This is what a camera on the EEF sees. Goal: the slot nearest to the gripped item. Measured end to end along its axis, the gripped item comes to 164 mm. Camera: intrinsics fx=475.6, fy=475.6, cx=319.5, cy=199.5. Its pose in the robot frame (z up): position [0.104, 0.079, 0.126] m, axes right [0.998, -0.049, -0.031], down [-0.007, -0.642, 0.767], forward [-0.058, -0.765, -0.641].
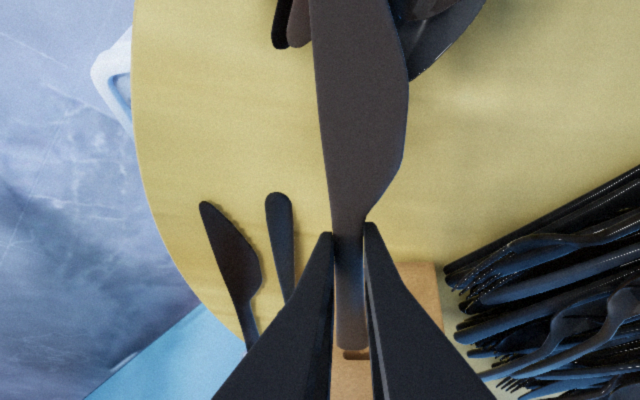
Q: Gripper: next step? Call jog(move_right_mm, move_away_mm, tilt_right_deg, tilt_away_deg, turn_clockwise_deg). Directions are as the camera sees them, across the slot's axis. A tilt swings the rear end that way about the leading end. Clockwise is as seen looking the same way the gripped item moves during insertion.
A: jog(2.9, -0.2, 0, -4, 0)
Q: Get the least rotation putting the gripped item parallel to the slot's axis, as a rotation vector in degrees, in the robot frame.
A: [4, 0, 0]
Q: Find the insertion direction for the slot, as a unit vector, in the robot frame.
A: [0.02, -1.00, 0.00]
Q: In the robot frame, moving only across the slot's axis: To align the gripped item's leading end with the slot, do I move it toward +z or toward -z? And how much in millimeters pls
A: 0 mm
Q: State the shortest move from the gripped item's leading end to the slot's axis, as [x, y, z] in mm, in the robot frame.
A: [2.9, 0.1, 0.2]
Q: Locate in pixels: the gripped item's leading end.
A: (352, 346)
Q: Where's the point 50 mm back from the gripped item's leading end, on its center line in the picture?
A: (350, 275)
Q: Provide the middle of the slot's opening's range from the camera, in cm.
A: 21.3 cm
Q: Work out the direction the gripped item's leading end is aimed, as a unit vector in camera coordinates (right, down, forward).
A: [0.07, 0.69, 0.72]
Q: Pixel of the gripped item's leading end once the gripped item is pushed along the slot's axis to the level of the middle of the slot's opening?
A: (353, 354)
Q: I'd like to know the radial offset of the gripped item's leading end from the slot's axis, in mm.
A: 3 mm
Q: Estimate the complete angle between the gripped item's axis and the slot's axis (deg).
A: 4°
